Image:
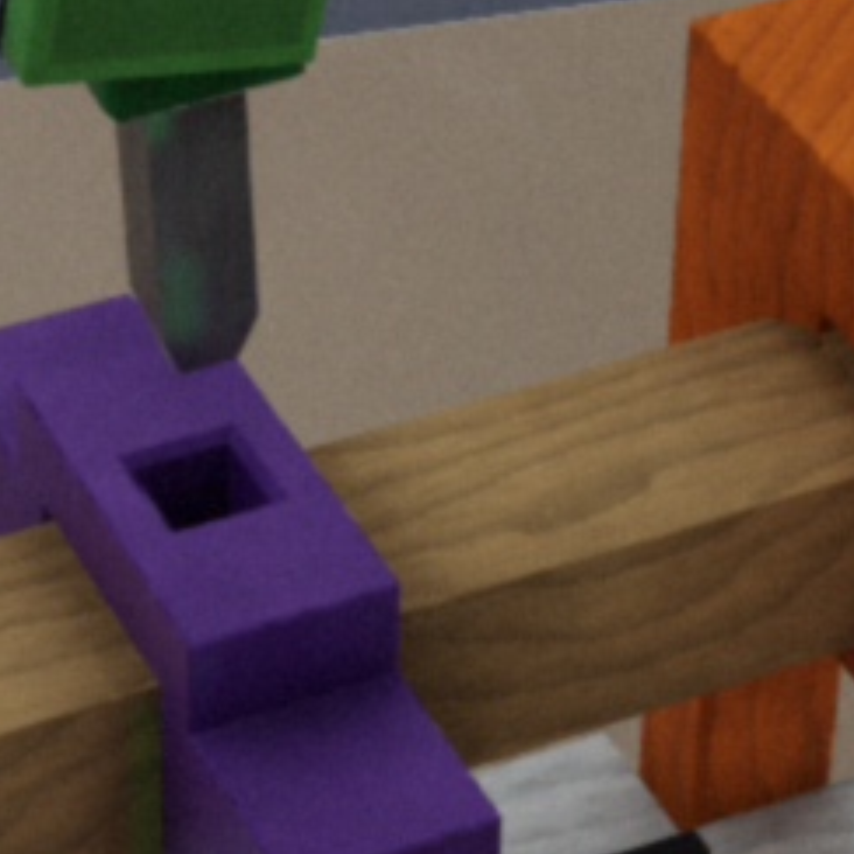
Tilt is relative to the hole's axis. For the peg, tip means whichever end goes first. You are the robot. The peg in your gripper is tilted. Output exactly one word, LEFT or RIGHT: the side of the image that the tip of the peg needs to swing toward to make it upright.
LEFT

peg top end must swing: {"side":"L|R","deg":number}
{"side":"R","deg":3}

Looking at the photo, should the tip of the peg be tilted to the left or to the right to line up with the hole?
To the left.
